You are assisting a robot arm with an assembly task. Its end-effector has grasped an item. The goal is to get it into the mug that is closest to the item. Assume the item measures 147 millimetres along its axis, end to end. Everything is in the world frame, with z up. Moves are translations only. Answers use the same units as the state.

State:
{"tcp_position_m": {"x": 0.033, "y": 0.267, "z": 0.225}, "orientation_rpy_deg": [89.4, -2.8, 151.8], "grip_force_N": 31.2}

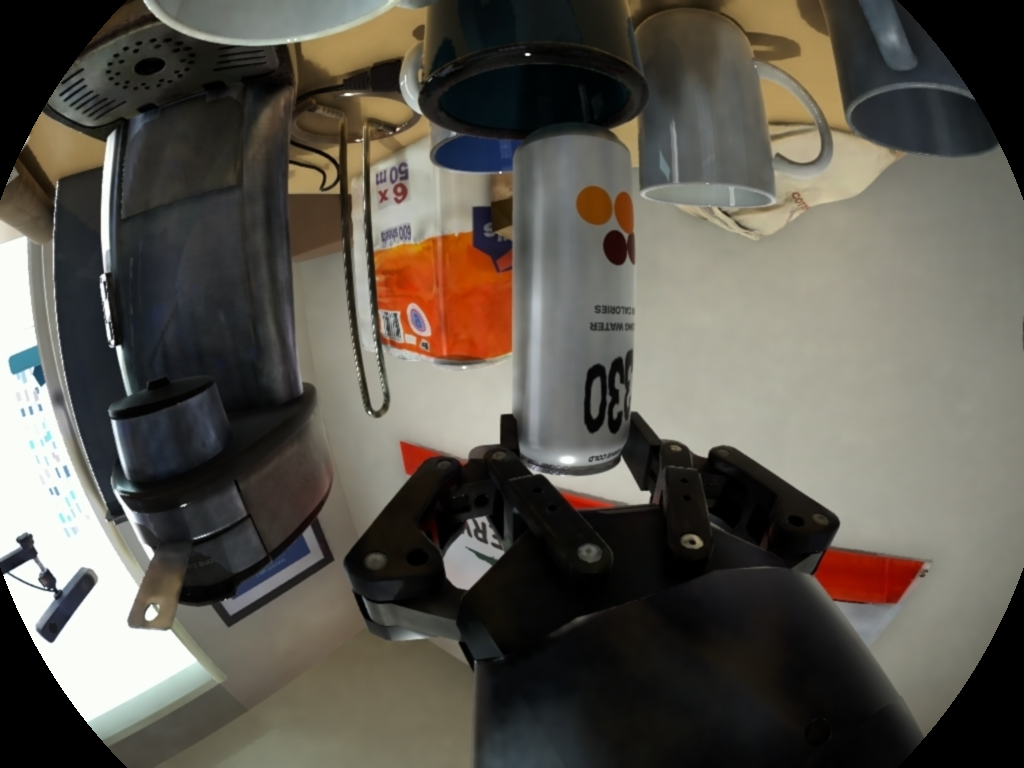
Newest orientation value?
[89.4, -2.8, 151.8]
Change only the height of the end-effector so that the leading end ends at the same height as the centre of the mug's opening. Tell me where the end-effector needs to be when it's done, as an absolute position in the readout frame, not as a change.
{"x": 0.033, "y": 0.267, "z": 0.207}
